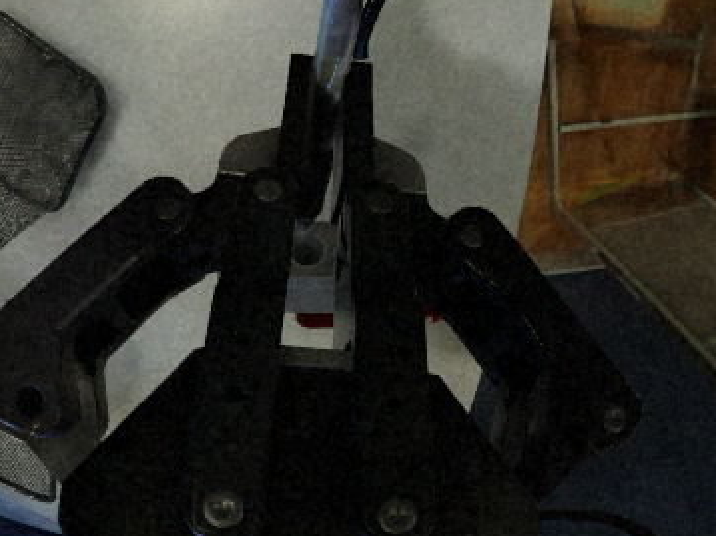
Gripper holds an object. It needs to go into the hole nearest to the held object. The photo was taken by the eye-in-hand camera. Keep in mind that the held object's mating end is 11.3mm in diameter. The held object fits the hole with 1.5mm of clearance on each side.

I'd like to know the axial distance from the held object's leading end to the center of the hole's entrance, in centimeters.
0.5 cm

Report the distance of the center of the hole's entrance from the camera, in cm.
19.4 cm

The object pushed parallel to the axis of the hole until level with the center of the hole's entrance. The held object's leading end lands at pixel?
(302, 236)

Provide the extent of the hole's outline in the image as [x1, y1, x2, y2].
[288, 233, 324, 265]

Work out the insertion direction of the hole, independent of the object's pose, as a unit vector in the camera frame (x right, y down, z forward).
[-0.15, 0.61, 0.78]

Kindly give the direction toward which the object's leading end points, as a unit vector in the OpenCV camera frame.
[-0.15, 0.60, 0.78]

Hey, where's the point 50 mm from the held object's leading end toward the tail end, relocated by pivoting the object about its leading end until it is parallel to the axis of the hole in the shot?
(316, 154)

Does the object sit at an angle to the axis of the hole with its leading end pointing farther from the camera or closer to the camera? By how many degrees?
Farther, 1 degree

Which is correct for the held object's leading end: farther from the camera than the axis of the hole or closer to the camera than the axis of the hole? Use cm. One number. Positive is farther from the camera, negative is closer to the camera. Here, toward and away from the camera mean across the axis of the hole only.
0.5

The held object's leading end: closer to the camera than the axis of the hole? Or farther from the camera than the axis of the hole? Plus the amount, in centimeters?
Farther, 0.5 cm

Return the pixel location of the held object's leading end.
(303, 230)

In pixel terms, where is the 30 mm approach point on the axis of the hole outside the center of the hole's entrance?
(313, 211)

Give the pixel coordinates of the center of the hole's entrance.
(306, 249)
